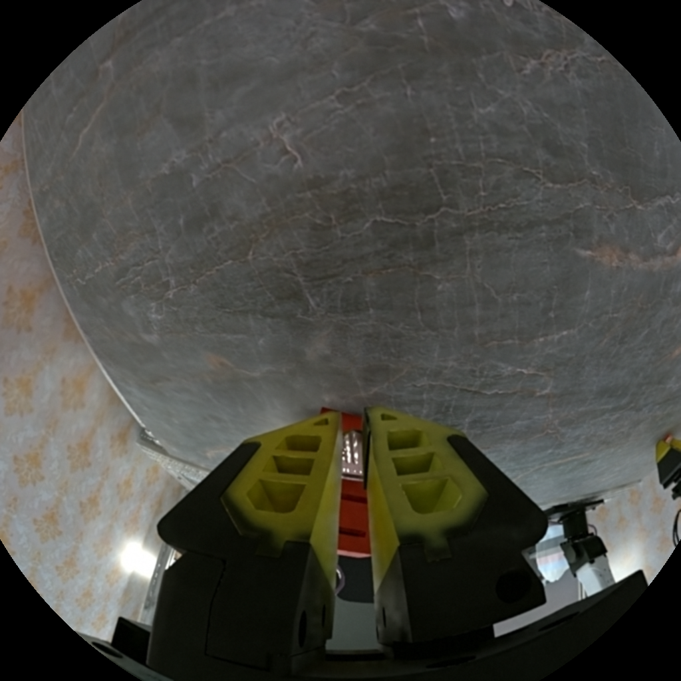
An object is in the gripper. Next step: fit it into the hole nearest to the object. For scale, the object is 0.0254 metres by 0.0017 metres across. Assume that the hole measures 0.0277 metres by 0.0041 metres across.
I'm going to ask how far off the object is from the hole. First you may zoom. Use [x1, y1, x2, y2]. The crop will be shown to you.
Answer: [270, 390, 430, 550]
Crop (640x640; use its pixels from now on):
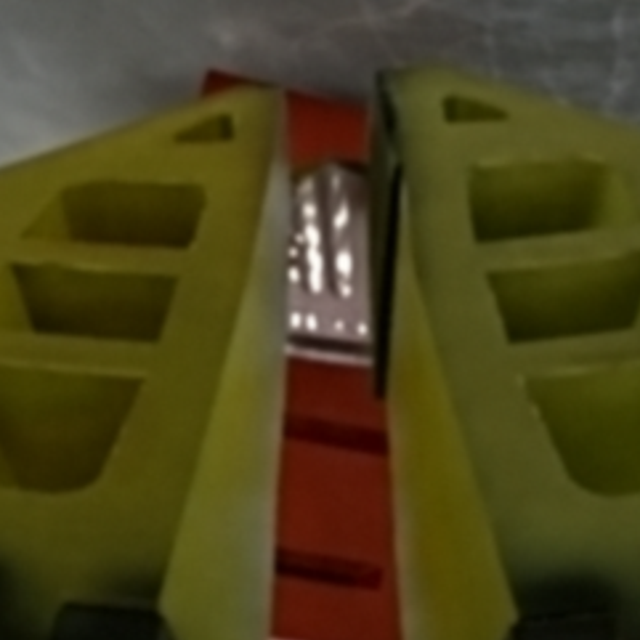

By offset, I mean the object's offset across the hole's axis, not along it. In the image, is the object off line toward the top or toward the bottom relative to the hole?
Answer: Toward the top

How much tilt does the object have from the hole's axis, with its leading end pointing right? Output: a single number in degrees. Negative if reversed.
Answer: 15

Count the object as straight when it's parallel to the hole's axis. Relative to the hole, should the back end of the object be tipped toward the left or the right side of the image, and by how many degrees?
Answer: Toward the right side, 15 degrees

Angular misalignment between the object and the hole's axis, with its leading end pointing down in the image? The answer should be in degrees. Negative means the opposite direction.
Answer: 2

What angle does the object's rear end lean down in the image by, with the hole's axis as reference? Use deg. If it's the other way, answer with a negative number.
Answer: -2

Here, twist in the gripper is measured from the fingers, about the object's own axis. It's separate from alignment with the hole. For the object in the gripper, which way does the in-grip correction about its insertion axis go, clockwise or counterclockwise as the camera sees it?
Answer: counterclockwise

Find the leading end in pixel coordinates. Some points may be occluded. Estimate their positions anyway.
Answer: x=340, y=355

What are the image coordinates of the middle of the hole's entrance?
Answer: x=310, y=429

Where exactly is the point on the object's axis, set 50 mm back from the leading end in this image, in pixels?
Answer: x=330, y=167

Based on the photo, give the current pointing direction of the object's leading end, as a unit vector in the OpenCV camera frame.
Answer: [0.06, 0.76, 0.65]

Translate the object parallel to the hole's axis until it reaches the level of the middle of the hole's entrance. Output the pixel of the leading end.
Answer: x=297, y=403
